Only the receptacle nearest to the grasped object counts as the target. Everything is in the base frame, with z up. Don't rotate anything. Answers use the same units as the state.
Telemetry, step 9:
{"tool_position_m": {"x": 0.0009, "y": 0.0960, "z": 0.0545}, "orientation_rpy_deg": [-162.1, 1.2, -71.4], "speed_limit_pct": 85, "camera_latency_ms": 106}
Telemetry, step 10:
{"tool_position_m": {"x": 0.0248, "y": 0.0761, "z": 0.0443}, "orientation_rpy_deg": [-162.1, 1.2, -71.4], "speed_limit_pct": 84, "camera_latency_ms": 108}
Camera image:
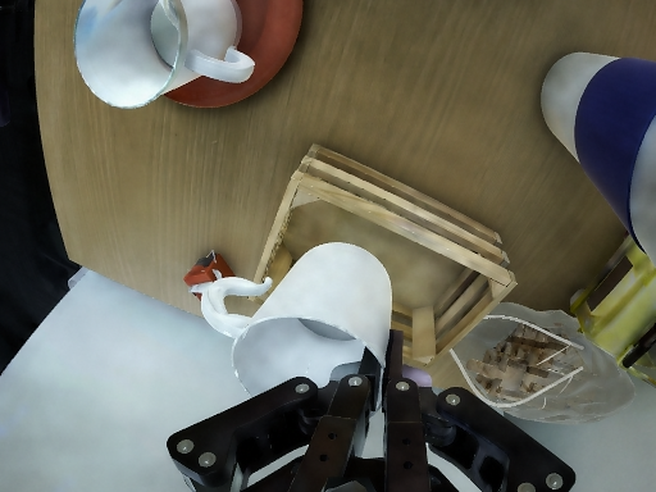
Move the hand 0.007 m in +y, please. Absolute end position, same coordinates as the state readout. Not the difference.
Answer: {"x": 0.0248, "y": 0.0831, "z": 0.0443}
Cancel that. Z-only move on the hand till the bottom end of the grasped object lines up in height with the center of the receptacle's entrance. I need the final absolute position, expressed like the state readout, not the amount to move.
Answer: {"x": 0.0248, "y": 0.0761, "z": 0.0363}
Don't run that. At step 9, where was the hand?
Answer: {"x": 0.0009, "y": 0.0960, "z": 0.0545}
